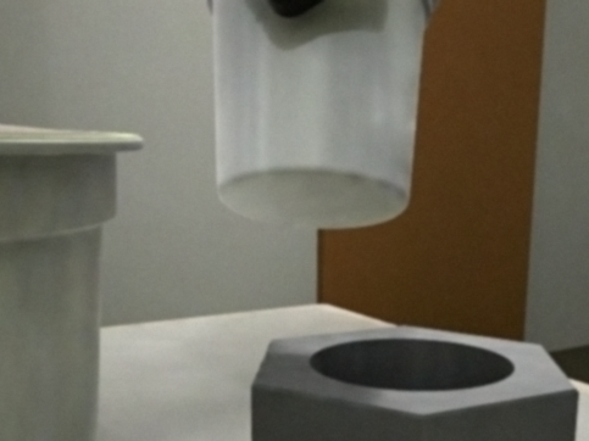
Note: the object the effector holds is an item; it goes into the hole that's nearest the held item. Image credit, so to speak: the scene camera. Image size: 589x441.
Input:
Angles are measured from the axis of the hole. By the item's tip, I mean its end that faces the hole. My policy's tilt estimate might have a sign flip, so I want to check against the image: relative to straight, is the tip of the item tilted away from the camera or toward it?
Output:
The tip is tilted toward the camera.
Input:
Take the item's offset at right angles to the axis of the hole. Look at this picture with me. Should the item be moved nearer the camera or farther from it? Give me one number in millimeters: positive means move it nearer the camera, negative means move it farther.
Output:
+5.1 mm
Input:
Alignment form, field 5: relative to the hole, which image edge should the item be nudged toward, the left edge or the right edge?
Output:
Right edge
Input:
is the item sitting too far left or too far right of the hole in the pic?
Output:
too far left
